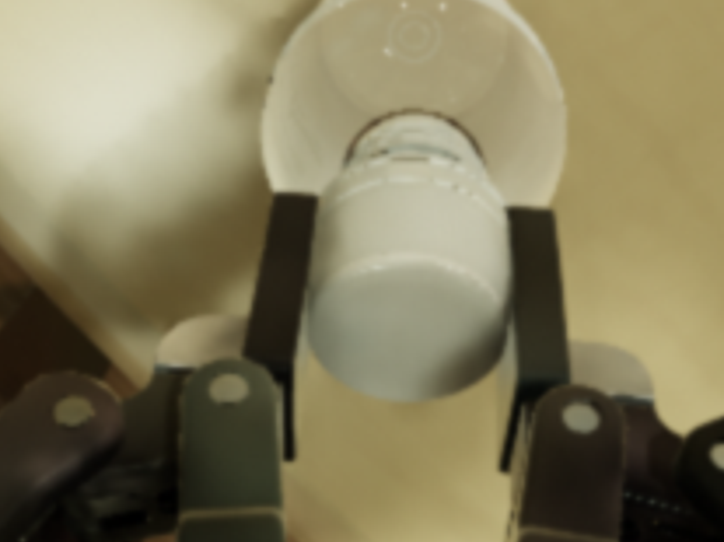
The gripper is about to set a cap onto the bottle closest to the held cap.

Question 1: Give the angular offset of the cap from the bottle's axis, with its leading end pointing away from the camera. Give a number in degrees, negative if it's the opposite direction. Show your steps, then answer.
Leading end at x=411, y=233
20 mm back along its center line: x=407, y=321
If it were straight, that would be at x=411, y=279
The difference has a component of 44.6 px away from the camera
At about 6.43 px/mm, that's 44.6 / 6.43 = 6.9 mm
Its back end leans asin(6.9 / 20) = 20° that way, so its leading end points toward the camera
So: -20
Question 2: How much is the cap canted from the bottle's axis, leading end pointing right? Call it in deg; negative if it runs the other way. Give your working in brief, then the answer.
Leading end at x=411, y=233
20 mm back along its center line: x=407, y=321
If it were straight, that would be at x=411, y=279
The difference has a component of 4.2 px left
At about 6.97 px/mm, that's 4.2 / 6.97 = 0.6 mm
Its back end leans asin(0.6 / 20) = 2° that way, so its leading end points right
So: 2
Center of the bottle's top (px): x=413, y=217
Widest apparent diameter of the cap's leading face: 203 px
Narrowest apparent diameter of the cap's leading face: 157 px
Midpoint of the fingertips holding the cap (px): x=410, y=246
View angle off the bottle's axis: 18 degrees
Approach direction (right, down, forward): [-0.04, -0.31, 0.95]
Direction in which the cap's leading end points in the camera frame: [0.00, -0.62, 0.78]
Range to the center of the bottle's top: 18.0 cm
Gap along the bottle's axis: 6.8 mm
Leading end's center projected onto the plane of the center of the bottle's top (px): x=411, y=220
